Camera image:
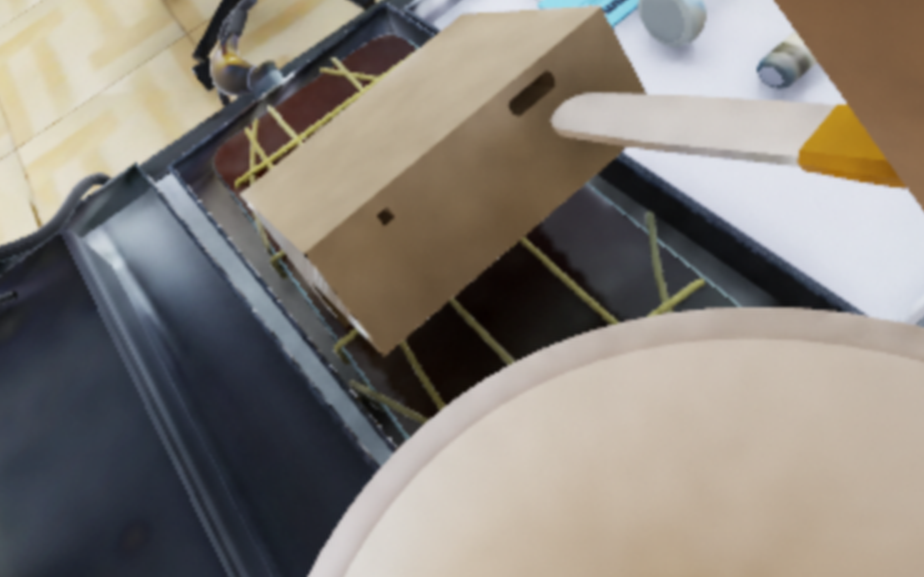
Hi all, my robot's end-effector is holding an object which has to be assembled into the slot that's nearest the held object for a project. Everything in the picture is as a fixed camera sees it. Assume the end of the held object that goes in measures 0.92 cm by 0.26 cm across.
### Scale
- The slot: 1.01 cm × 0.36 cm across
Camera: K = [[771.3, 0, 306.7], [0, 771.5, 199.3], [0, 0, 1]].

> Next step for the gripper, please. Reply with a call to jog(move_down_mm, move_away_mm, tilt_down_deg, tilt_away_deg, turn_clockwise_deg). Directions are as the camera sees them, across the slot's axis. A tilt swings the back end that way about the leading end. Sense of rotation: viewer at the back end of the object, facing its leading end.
jog(-2.8, -2.3, 3, 2, 9)
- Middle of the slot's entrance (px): (532, 93)
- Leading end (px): (559, 113)
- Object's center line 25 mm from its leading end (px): (661, 121)
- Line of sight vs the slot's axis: 33°
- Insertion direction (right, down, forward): [-0.28, -0.20, 0.94]
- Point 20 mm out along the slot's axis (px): (605, 103)
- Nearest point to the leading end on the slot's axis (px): (551, 96)
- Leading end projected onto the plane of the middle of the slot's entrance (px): (540, 110)
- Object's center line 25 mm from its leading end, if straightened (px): (663, 130)
